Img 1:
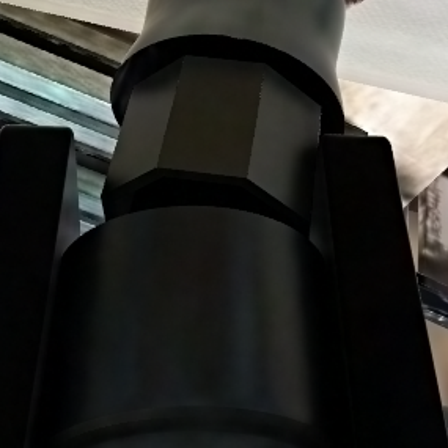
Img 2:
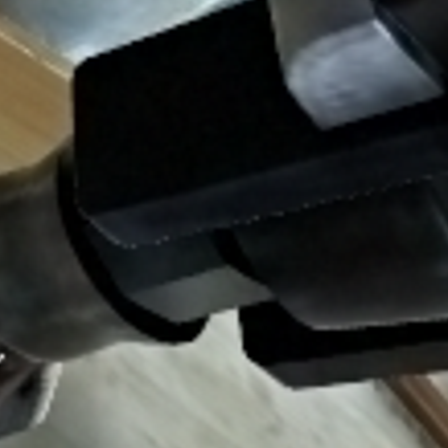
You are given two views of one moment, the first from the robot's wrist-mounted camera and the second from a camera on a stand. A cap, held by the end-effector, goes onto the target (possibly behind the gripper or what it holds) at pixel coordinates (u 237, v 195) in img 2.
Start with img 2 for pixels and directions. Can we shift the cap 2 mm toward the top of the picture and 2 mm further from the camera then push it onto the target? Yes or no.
No. Swing the cap's tail end 5° toward the top of the picture and 8° nearer to the camera, pivoting on its leading end. Then make that move, and slide it straight on.
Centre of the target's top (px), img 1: (204, 233)
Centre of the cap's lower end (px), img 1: (193, 281)
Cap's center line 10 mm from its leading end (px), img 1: (191, 384)
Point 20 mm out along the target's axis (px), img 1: (162, 443)
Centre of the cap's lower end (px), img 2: (270, 201)
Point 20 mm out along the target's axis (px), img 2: (407, 136)
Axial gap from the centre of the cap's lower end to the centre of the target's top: 4 mm
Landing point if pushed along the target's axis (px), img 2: (238, 211)
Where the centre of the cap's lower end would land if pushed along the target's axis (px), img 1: (201, 244)

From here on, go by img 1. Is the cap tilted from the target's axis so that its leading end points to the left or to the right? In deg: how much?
Left, 10°
